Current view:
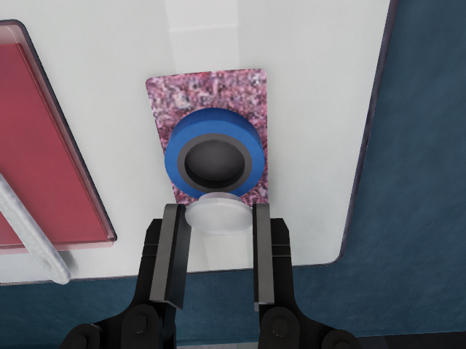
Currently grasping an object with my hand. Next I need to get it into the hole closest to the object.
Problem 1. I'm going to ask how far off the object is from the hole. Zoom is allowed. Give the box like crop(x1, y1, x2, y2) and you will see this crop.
crop(150, 100, 290, 240)
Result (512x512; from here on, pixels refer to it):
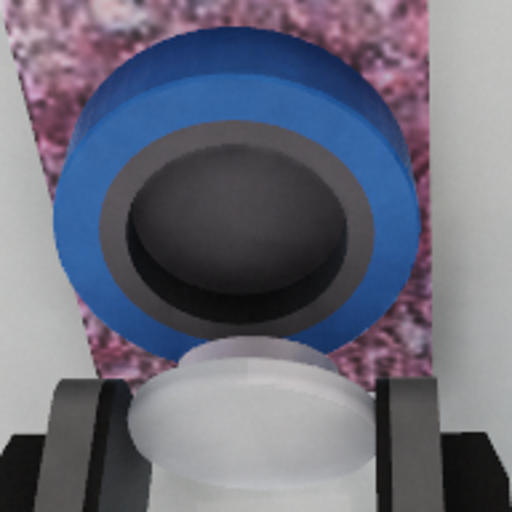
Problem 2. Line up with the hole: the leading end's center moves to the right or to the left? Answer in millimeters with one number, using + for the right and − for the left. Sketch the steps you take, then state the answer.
Leading end at (258, 376), hole at (237, 239)
Gap along the axis ≈ 27.5 mm
Pushed straight in, it lands at (260, 238)
Its miss has a component of 23.4 px to the right
Scale that way ≈ 7.33 px/mm
Offset = 23.4 / 7.33 = 3.2 mm
So: -3.2
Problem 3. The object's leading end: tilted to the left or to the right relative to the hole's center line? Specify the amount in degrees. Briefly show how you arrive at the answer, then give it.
Leading end at (258, 376)
10 mm back along its center line: (254, 455)
If it were straight, that would be at (256, 438)
The difference has a component of 1.9 px to the left
At about 8.96 px/mm, that's 1.9 / 8.96 = 0.2 mm
Its rear end leans asin(0.2 / 10) = 1° that way, so its leading end points to the right
So: Right, 1°
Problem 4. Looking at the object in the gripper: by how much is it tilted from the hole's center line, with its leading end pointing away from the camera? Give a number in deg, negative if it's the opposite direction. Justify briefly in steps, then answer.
Leading end at (258, 376)
10 mm back along its center line: (254, 455)
If it were straight, that would be at (256, 438)
The difference has a component of 21.1 px further from the camera
At about 6.24 px/mm, that's 21.1 / 6.24 = 3.4 mm
Its rear end leans asin(3.4 / 10) = 20° that way, so its leading end points nearer to the camera
So: -20
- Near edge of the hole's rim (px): (239, 144)
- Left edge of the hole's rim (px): (125, 235)
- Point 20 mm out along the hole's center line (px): (232, 336)
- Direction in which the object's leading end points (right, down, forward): [0.02, -0.84, 0.54]
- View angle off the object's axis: 63°
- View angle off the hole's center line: 36°
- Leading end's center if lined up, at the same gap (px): (230, 377)
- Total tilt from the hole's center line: 20°
